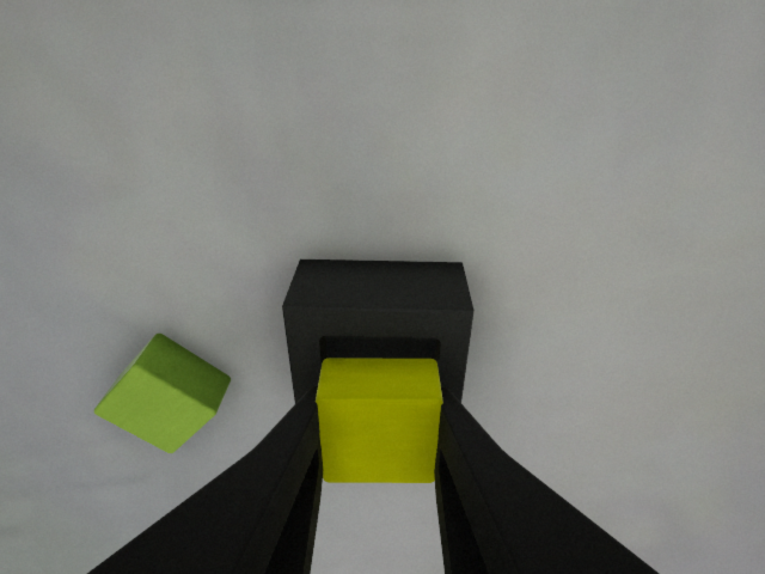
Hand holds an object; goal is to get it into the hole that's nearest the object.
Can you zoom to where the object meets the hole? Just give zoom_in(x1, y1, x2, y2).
zoom_in(310, 270, 510, 470)
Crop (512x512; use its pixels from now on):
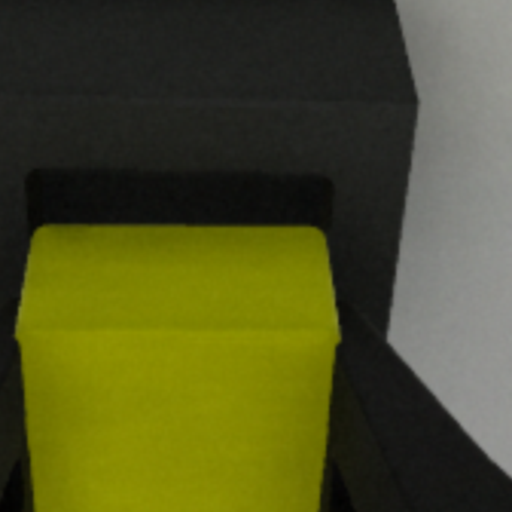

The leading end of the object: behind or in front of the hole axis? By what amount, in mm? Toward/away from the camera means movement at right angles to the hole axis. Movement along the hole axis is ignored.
Behind, 2.2 mm

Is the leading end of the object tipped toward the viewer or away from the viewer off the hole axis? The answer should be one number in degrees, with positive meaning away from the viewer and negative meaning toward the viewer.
+1

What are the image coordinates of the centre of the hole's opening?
(178, 287)

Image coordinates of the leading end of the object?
(178, 330)

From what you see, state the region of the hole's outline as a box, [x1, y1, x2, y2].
[23, 167, 335, 393]

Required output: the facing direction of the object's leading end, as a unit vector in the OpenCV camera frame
[0.00, -0.51, 0.86]

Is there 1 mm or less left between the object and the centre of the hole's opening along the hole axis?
No

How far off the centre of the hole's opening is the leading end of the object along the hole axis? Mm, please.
3.7 mm

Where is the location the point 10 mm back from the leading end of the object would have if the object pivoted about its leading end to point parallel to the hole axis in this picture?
(175, 408)

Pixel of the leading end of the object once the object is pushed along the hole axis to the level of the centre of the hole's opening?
(180, 303)
